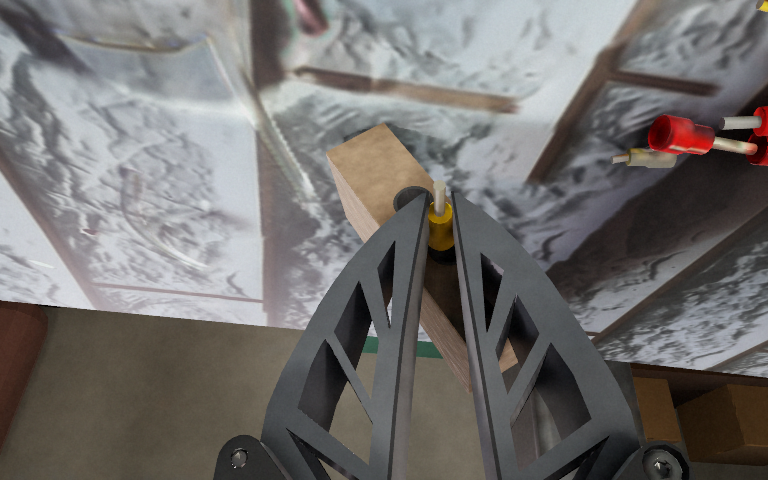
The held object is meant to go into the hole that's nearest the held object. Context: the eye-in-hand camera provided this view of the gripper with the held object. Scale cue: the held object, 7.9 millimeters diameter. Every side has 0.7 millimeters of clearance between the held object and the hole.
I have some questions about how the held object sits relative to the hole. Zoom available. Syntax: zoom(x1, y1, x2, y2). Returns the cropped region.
zoom(370, 140, 530, 300)
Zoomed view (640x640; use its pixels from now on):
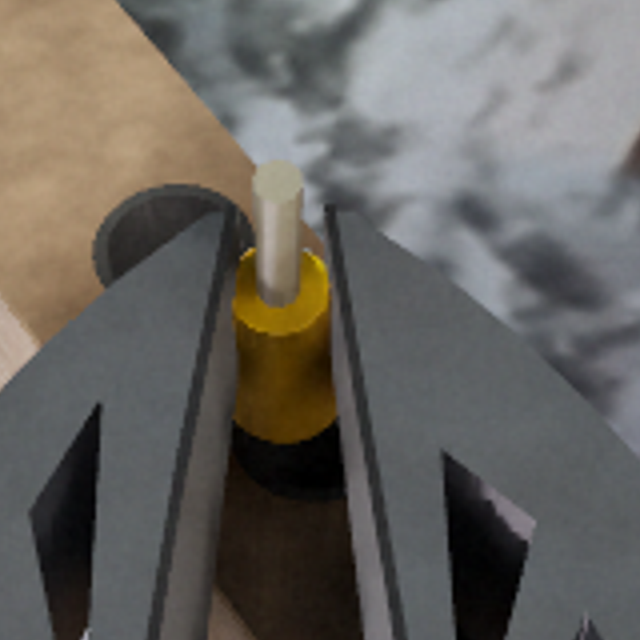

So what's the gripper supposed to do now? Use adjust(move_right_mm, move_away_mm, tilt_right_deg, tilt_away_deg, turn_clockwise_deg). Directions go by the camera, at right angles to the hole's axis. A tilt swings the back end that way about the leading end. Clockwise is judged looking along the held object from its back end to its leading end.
adjust(1.9, -1.6, 0, 9, 0)
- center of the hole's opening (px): (316, 426)
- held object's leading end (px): (284, 387)
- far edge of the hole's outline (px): (312, 364)
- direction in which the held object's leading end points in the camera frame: [0.12, 0.39, 0.91]
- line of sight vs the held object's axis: 23.4°
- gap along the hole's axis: 2.3 mm
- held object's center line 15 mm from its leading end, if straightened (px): (275, 248)
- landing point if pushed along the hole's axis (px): (285, 406)
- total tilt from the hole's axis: 9.1°
